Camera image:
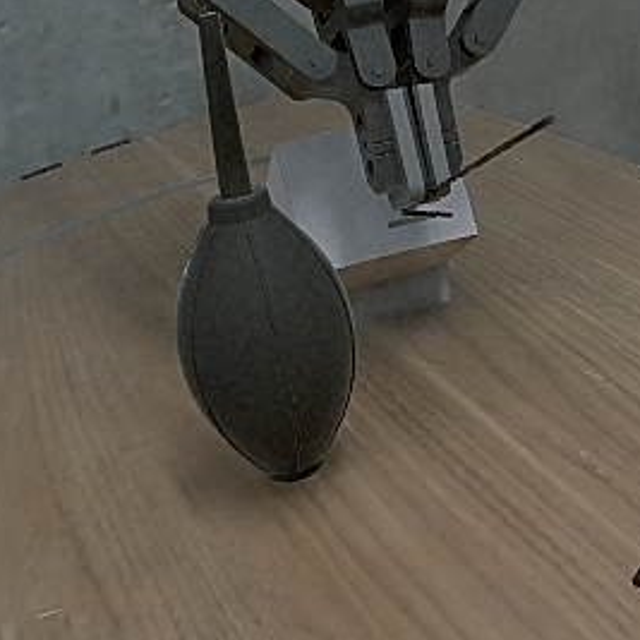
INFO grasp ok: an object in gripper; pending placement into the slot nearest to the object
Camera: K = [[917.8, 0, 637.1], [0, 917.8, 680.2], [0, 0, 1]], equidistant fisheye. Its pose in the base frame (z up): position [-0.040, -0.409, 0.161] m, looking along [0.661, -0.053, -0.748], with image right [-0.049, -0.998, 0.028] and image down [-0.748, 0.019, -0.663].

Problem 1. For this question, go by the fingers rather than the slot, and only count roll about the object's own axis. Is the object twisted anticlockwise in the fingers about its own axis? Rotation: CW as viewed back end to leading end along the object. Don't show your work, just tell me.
No
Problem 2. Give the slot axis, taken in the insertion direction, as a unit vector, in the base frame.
[0.75, 0.38, -0.54]
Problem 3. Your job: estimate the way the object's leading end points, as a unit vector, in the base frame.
[0.76, 0.47, -0.45]
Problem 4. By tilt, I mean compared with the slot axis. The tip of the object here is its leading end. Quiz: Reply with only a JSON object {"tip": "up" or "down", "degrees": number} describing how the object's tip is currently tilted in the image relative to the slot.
{"tip": "up", "degrees": 4}
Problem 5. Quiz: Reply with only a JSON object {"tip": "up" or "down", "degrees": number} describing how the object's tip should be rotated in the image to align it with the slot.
{"tip": "down", "degrees": 4}
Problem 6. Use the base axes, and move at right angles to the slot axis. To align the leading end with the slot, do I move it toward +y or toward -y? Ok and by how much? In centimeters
0.25 cm +y
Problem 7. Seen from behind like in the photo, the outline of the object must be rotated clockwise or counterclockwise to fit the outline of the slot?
counterclockwise
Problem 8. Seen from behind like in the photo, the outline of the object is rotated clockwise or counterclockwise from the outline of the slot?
clockwise
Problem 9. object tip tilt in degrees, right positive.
-6
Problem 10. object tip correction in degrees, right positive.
6
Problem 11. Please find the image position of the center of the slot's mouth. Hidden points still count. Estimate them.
(414, 219)
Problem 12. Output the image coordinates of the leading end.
(425, 214)
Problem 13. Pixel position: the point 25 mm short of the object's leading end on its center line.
(449, 199)
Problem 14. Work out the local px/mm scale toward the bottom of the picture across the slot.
2.6
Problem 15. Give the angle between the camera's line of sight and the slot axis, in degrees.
20
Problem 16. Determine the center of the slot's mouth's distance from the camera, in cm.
33.8 cm
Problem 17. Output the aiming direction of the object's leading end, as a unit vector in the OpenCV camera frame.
[-0.52, -0.26, 0.81]
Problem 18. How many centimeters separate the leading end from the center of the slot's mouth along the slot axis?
0.59 cm
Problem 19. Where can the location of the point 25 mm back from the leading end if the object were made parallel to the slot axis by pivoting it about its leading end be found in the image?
(442, 193)
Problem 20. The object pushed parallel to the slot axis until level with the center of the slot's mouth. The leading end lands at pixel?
(421, 219)
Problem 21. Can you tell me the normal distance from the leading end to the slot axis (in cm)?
0.27
